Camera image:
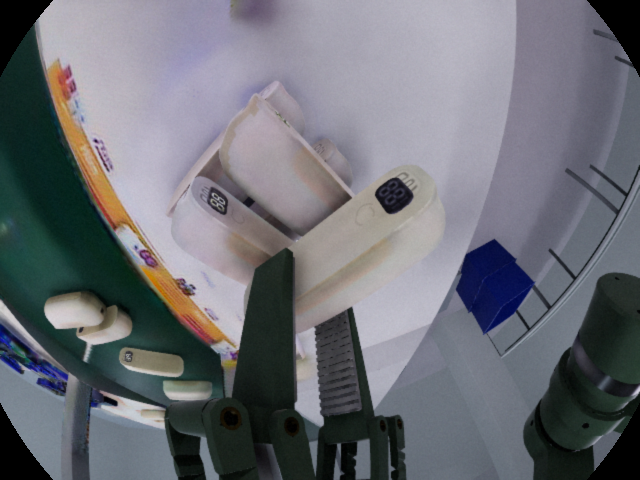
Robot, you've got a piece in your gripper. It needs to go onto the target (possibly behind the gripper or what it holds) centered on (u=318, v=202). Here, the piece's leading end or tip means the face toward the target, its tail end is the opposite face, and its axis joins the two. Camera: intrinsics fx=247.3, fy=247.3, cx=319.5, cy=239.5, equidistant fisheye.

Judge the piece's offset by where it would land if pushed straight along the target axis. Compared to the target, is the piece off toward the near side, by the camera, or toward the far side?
Toward the far side, 20 mm.

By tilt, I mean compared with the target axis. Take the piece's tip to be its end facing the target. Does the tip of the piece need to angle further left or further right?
Further left

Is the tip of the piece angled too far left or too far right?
Too far right

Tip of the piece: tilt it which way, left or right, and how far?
3° to the left
